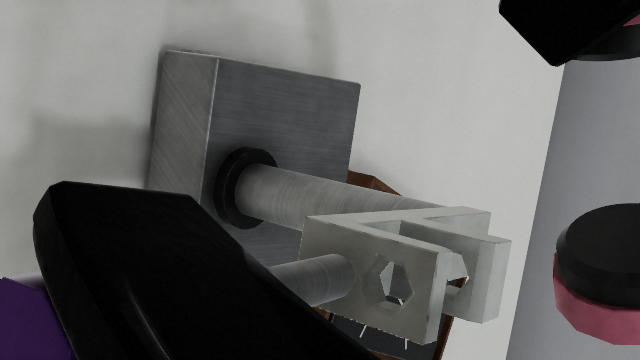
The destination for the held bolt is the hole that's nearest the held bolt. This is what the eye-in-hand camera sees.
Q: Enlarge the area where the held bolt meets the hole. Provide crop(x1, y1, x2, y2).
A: crop(260, 150, 470, 360)
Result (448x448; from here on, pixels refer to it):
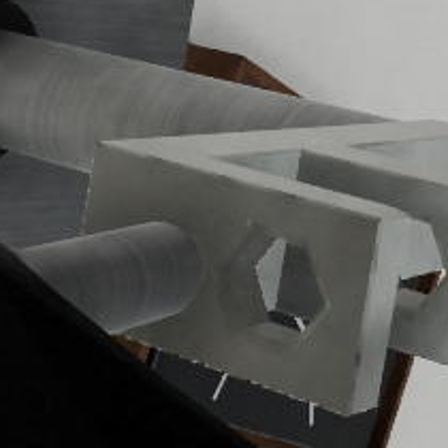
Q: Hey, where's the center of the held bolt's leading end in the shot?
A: (177, 264)
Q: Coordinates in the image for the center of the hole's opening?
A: (268, 288)
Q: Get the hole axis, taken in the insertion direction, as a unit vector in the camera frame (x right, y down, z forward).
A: [0.59, 0.00, 0.81]
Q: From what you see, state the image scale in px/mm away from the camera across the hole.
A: 9.4
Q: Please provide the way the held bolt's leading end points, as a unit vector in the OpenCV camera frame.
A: [0.51, -0.02, 0.86]
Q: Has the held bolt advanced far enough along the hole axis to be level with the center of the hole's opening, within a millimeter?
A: no
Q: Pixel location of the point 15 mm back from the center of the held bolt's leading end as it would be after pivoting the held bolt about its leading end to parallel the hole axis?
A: (68, 283)
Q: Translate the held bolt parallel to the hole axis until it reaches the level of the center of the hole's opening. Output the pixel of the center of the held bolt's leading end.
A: (241, 252)
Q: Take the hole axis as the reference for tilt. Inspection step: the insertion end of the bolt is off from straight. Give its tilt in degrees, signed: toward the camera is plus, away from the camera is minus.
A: -5°
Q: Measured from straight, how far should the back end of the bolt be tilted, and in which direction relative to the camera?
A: 5°, away from the camera
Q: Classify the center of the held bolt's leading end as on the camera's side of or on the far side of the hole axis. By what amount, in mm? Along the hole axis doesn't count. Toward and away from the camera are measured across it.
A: far side, 2.0 mm
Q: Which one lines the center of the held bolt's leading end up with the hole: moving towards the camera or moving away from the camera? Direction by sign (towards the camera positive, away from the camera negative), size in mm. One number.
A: 2.0
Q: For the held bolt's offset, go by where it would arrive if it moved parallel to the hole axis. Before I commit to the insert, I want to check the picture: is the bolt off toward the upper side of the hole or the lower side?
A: It's off toward the upper side in the picture.
